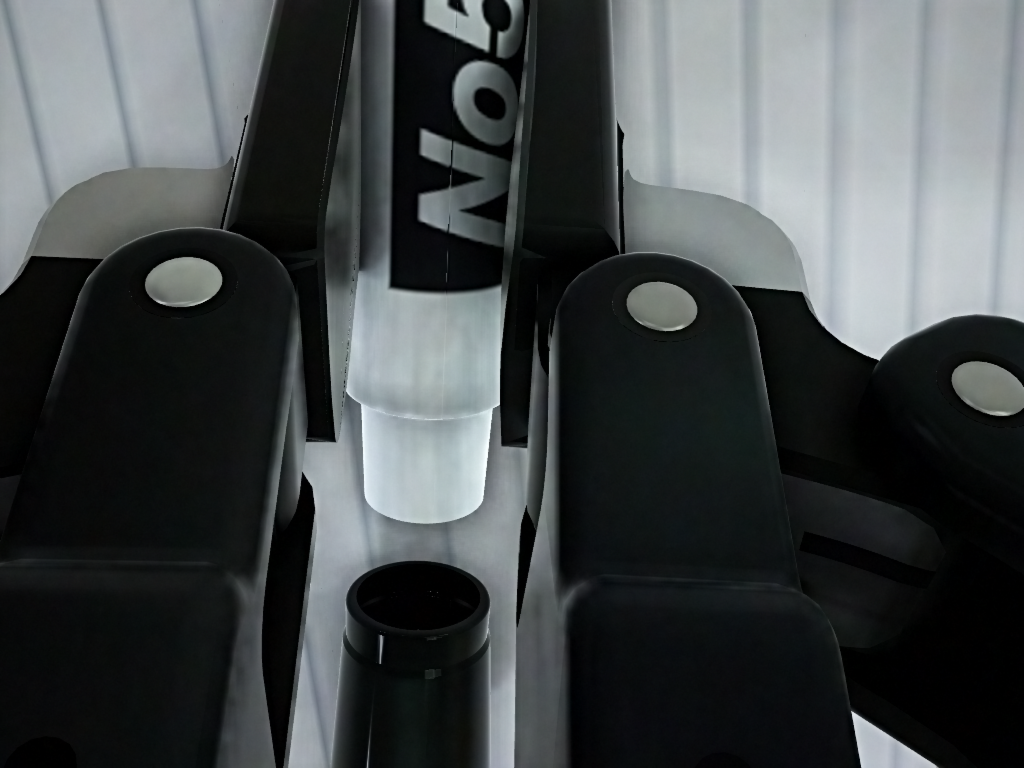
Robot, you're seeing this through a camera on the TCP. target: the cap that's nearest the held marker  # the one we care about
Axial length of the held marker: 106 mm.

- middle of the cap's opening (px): (418, 596)
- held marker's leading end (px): (424, 493)
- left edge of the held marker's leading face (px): (364, 491)
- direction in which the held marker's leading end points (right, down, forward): [-0.06, 0.91, 0.40]
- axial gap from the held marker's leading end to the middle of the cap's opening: 13.3 mm
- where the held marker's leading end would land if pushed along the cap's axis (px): (419, 604)
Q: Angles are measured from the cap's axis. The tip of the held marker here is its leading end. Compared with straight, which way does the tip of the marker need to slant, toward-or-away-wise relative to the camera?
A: Toward the camera
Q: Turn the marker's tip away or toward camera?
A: toward
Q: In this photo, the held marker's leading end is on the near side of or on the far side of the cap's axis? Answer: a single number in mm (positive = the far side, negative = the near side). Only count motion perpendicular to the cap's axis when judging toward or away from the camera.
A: -1.7
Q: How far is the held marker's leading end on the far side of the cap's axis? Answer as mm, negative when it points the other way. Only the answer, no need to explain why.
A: -1.7
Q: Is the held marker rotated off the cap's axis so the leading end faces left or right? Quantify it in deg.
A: 0°
